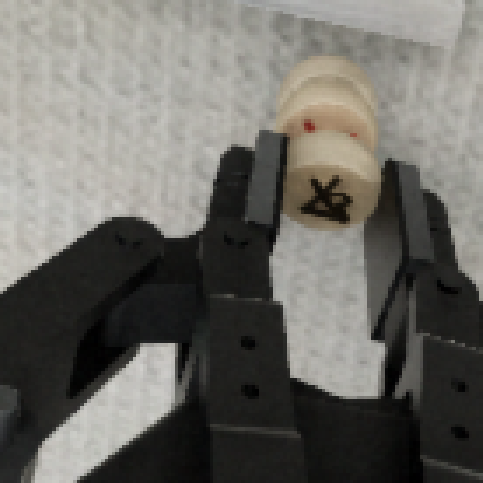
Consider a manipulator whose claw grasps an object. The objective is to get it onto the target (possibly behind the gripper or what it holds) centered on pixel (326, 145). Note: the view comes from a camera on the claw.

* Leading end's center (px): [329, 163]
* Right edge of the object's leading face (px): [379, 166]
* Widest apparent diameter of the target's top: 98 px
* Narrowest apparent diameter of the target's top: 83 px
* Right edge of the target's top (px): [375, 146]
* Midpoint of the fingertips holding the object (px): [327, 196]
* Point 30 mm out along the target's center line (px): [323, 222]
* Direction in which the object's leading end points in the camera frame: [0.06, -0.62, 0.78]
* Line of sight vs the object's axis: 46 degrees
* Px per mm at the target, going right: 4.2
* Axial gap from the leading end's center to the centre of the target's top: 3 mm
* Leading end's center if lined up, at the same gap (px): [325, 152]
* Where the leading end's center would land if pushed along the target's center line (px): [329, 155]
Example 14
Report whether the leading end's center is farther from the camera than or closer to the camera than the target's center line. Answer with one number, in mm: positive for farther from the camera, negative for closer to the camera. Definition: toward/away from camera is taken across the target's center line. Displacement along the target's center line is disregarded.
3
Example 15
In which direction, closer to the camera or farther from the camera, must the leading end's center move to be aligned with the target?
Closer
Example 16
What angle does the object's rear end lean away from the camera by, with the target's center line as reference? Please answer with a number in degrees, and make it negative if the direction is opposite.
13
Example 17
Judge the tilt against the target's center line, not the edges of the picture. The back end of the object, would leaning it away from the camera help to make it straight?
No
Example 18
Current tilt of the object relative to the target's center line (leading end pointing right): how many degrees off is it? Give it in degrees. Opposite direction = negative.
3
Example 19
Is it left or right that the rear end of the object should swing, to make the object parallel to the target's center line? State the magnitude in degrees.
3 degrees right
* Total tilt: 13 degrees
